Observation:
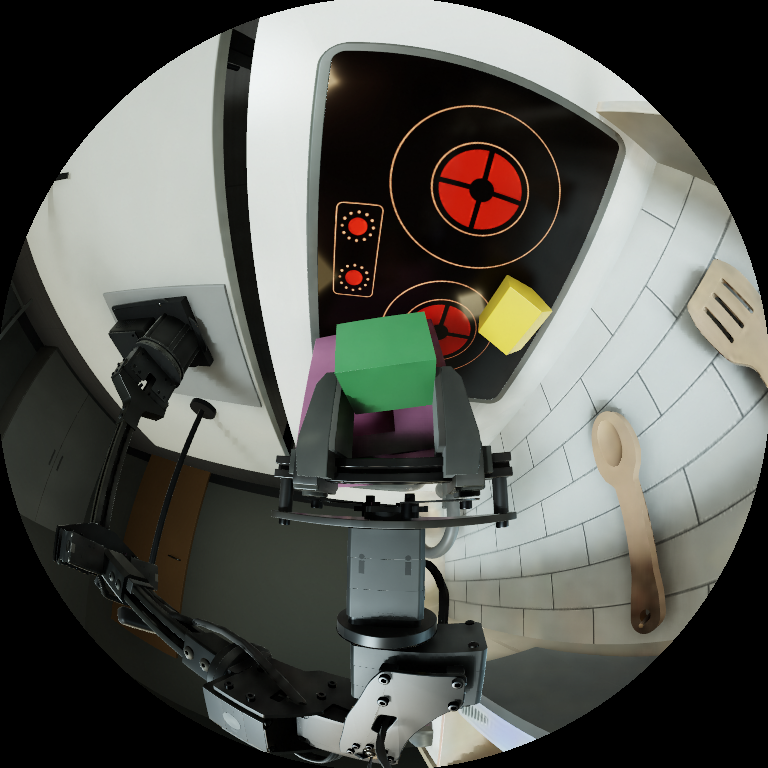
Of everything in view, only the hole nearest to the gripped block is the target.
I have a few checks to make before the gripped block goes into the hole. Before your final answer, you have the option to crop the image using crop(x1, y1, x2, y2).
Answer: crop(240, 180, 550, 490)
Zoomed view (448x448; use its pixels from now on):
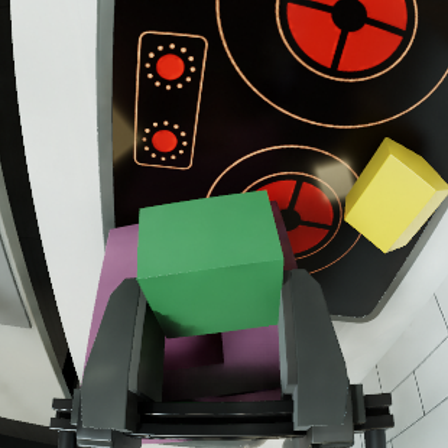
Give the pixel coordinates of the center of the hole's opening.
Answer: [166, 336]
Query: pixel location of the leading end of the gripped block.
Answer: [219, 299]
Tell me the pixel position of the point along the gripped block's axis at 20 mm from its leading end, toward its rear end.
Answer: [212, 266]
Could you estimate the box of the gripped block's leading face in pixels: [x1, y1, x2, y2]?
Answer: [165, 262, 279, 339]
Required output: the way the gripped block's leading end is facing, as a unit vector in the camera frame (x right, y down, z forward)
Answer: [0.13, 0.52, 0.84]
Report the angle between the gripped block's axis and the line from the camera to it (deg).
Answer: 31
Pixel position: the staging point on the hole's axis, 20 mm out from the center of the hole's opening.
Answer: [152, 304]
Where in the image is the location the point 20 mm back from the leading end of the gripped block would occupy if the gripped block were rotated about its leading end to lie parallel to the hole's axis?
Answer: [209, 258]
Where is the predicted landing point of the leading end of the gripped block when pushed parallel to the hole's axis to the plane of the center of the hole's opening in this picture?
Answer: [225, 325]
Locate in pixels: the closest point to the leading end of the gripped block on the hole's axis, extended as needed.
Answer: [155, 312]
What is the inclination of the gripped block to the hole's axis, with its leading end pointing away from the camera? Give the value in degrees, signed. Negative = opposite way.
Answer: 10
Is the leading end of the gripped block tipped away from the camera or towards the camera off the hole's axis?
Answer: Away
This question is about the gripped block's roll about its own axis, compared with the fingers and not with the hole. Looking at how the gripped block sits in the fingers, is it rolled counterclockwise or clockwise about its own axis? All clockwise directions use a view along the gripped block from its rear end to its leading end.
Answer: Counterclockwise
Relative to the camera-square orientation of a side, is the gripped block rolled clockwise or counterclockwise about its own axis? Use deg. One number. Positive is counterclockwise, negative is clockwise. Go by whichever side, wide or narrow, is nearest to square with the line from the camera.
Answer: -4
